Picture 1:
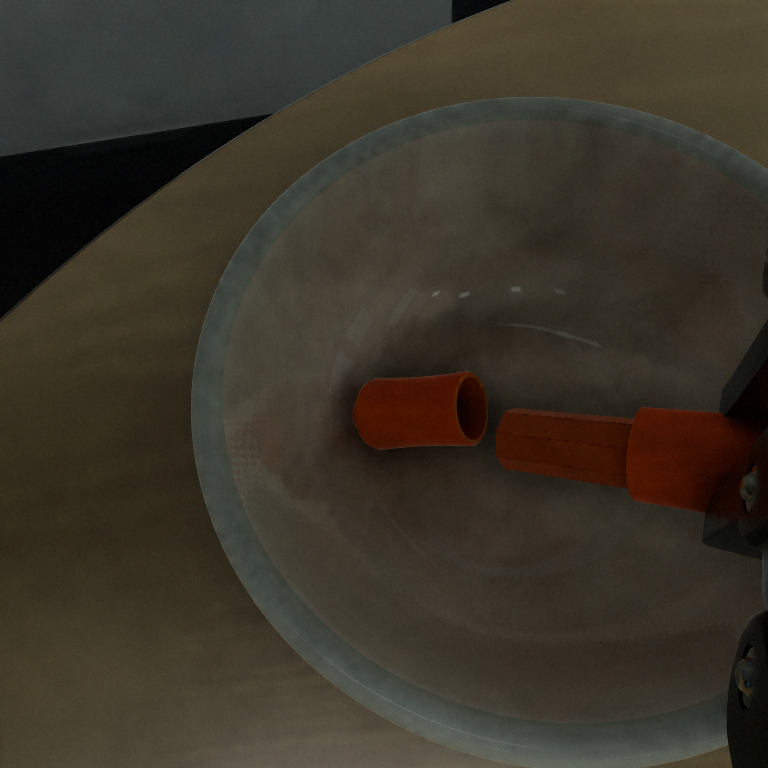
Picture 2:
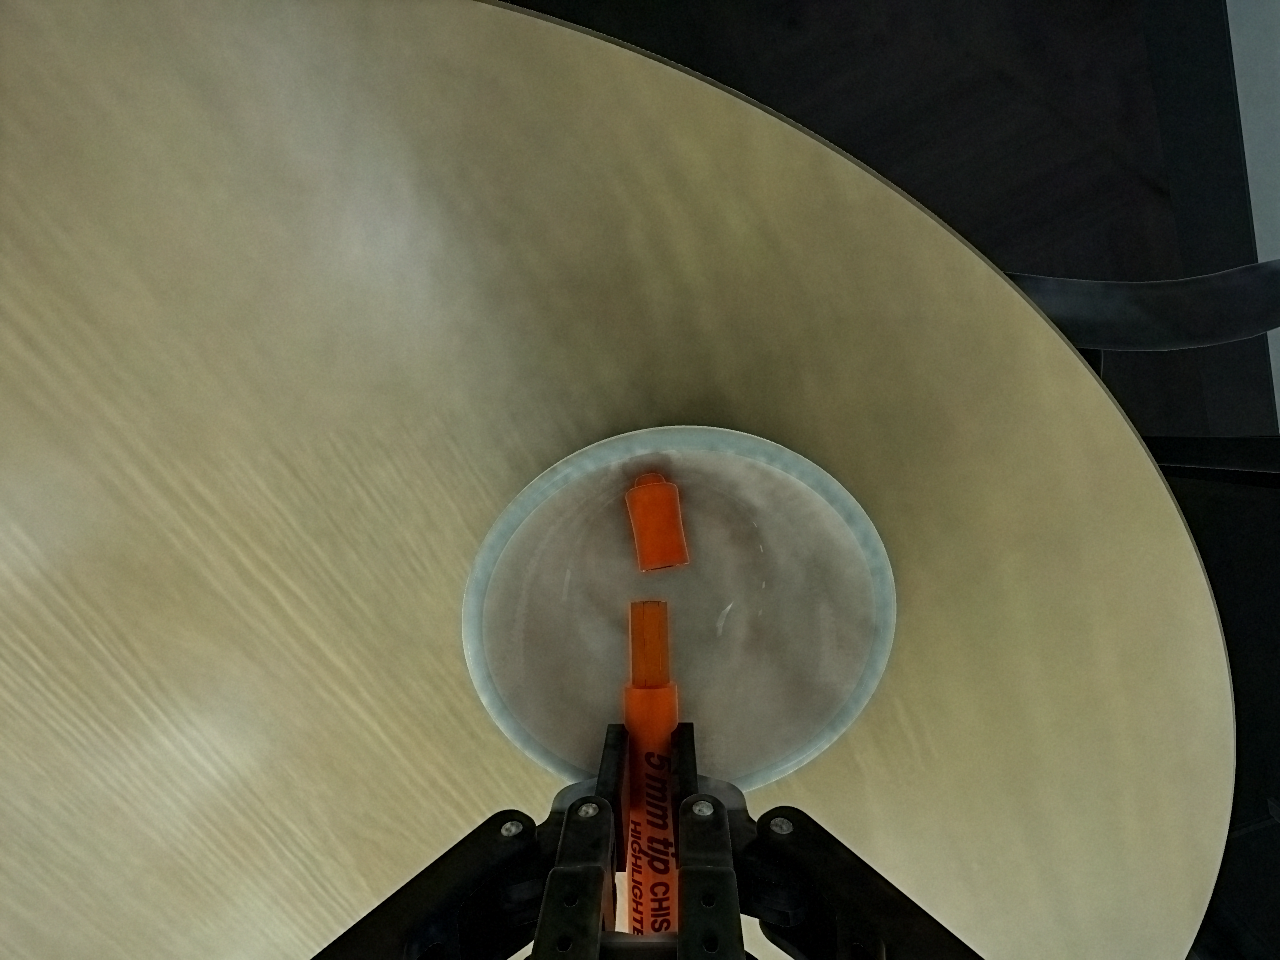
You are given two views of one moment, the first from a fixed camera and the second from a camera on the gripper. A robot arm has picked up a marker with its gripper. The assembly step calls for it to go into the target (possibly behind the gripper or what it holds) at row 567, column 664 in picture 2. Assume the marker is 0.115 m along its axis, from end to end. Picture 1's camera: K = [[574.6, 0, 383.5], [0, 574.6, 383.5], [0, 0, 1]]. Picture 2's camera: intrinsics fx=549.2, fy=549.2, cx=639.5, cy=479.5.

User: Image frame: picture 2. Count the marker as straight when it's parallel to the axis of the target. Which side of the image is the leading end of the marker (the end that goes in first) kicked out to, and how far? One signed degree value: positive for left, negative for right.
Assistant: -8°
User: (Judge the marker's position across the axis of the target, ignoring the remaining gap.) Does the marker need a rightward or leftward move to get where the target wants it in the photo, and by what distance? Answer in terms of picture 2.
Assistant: Rightward, 8 mm
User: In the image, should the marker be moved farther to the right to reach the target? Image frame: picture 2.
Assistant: Yes
